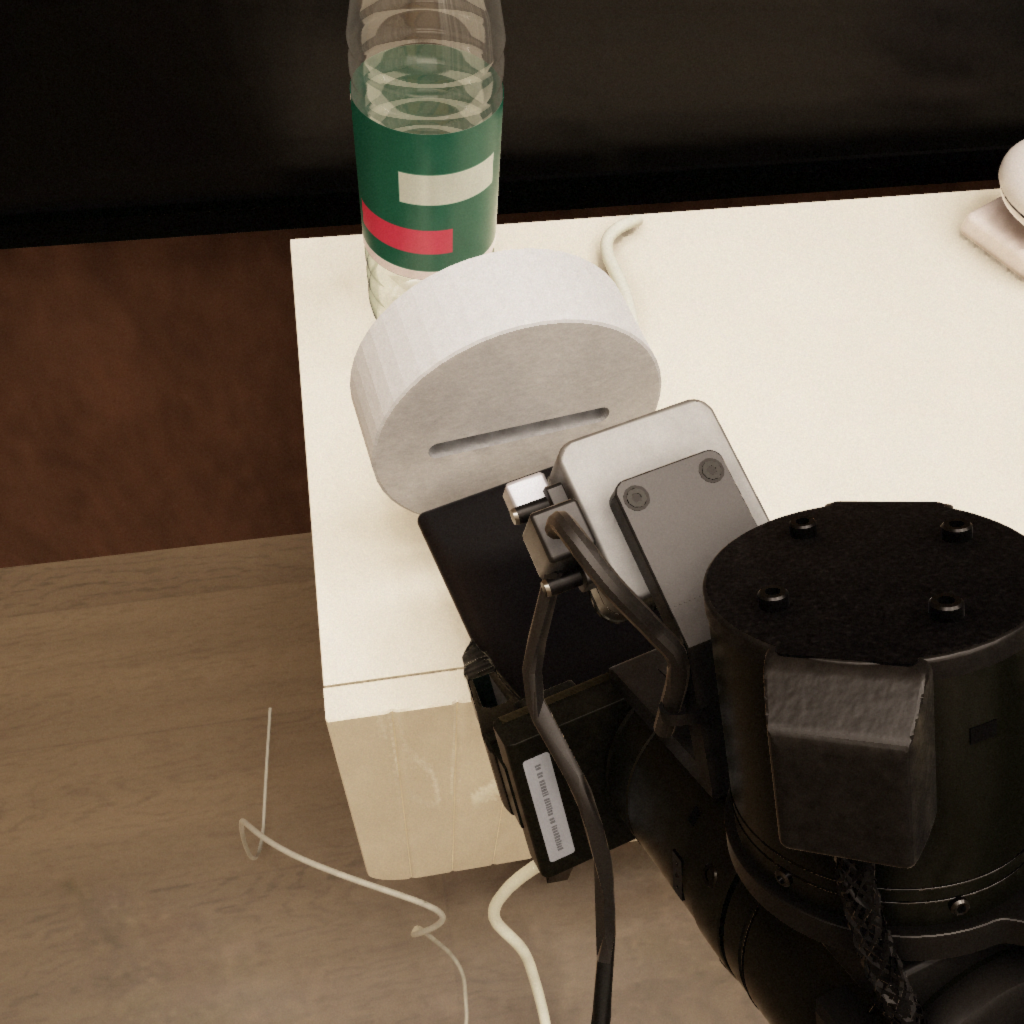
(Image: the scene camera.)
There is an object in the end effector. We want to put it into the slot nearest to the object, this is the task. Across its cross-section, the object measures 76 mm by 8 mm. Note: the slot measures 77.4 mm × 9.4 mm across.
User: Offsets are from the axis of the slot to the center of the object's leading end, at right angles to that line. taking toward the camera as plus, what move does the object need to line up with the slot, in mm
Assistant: +14.1 mm
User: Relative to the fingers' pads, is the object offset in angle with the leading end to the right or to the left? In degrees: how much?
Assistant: 0 deg
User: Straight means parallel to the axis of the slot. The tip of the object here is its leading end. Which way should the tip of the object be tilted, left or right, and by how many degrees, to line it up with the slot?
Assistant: Right, 6 degrees
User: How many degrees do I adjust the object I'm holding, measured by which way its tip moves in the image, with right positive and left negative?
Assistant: 6°
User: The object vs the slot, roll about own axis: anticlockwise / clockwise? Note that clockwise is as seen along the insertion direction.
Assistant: Anticlockwise
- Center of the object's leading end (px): (501, 486)
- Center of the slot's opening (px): (520, 432)
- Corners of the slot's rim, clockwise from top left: (428, 445), (610, 405), (607, 420), (428, 459)
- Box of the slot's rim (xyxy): [428, 405, 610, 459]
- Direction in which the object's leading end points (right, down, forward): [-0.40, -0.76, 0.51]
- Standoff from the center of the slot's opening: 11.6 mm
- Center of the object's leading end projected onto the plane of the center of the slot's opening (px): (492, 464)
